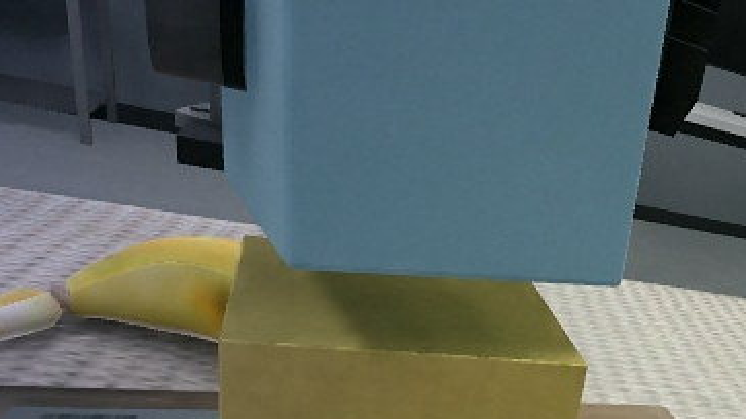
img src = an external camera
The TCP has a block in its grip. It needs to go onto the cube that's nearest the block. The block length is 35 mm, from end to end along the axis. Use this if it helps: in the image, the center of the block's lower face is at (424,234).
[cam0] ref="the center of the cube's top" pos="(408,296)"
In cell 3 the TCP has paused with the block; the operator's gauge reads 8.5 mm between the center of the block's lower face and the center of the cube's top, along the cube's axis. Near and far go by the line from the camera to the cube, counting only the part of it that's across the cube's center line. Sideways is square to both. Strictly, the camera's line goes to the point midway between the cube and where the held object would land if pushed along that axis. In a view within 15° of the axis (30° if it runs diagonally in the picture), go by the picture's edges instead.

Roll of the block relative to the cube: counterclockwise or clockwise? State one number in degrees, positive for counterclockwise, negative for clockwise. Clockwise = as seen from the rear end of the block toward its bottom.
11
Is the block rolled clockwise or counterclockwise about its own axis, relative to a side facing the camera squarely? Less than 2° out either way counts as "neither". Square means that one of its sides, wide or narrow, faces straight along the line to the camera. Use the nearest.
counterclockwise
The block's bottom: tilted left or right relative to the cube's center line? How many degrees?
right, 1°
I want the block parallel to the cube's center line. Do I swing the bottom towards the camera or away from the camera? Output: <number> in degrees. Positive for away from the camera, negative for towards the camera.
1
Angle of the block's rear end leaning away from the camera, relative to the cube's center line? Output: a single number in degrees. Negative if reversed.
1
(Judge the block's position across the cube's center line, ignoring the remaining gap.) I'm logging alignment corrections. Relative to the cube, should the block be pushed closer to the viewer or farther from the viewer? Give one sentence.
It should be pushed farther from the viewer.
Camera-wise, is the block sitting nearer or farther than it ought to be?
nearer
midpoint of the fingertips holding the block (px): (421,59)
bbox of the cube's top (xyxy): [216, 232, 590, 365]
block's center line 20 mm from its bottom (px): (436,47)
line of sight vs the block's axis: 76°
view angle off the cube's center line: 71°
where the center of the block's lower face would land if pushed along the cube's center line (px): (419,303)
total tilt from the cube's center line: 1°
